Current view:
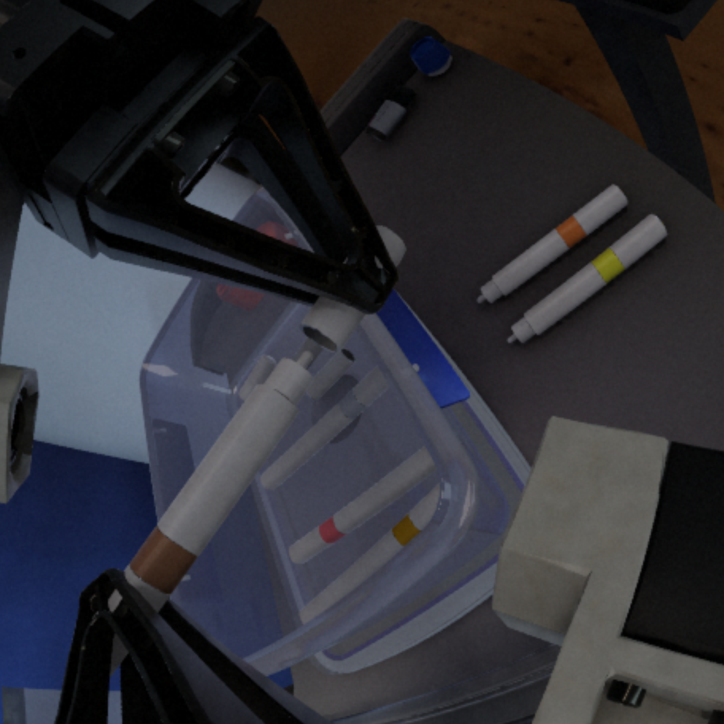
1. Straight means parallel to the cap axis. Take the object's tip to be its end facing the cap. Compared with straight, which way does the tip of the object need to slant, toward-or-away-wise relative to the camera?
Toward the camera
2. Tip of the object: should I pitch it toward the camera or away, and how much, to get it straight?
Toward, 6°
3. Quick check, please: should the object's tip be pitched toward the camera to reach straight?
Yes
